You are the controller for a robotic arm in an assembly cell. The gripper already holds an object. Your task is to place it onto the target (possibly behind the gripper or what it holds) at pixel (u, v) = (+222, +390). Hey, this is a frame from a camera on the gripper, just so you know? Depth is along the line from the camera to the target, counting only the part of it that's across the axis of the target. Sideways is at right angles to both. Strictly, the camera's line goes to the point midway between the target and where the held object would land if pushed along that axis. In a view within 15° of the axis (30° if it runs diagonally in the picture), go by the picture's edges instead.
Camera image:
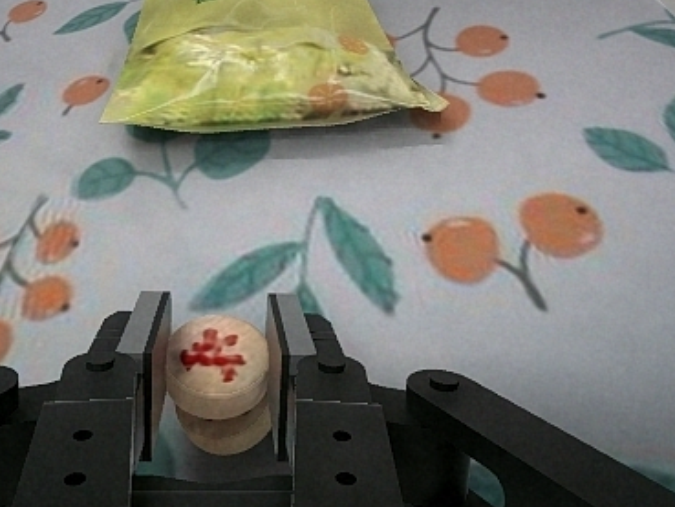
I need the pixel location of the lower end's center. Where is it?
[217, 378]
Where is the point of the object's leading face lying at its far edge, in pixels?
[199, 342]
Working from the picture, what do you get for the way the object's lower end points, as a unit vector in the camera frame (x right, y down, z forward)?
[-0.06, 0.81, 0.58]
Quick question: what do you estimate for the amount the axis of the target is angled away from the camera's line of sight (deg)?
33°
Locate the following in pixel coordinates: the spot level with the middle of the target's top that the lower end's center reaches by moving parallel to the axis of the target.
[223, 391]
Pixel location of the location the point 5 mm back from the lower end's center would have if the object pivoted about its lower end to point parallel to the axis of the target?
[212, 367]
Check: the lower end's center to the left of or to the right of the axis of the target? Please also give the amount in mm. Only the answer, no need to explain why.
0 mm
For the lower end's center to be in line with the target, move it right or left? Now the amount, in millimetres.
0 mm
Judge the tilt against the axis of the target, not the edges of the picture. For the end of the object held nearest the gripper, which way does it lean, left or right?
right
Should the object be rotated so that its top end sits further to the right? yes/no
no
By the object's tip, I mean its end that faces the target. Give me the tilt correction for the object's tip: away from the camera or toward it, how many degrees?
Away from the camera, 3°
